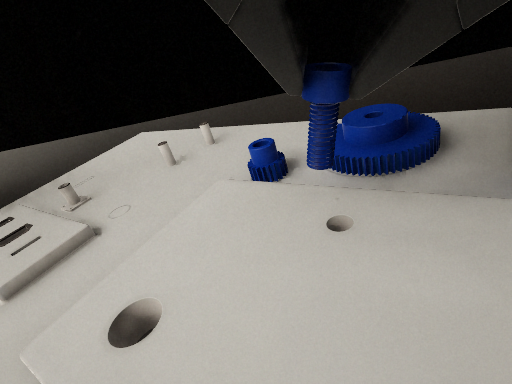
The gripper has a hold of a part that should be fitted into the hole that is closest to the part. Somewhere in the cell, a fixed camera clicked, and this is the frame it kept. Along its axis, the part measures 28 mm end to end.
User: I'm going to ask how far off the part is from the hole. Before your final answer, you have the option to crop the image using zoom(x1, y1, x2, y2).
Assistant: zoom(210, 60, 480, 330)
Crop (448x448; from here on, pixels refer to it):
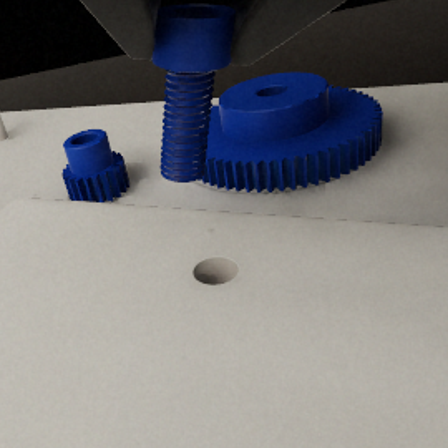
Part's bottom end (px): (181, 172)
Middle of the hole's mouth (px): (215, 270)
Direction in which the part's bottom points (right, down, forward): [0.04, 0.85, 0.53]
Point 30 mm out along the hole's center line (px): (193, 139)
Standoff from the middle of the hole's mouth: 23.9 mm
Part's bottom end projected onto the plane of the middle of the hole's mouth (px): (200, 271)
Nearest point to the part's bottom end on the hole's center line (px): (198, 169)

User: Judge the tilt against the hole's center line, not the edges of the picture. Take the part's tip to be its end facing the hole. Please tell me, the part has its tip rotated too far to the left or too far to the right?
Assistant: Too far to the left.

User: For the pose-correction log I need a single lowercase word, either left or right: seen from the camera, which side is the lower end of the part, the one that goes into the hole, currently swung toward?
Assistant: left

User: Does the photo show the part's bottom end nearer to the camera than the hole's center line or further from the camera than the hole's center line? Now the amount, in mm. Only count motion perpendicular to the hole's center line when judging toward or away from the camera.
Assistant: 0.1 mm further

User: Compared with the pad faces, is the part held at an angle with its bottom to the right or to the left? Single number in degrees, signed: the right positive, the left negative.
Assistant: 3

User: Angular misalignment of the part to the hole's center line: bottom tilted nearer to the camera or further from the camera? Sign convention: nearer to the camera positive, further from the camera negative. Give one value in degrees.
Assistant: 0
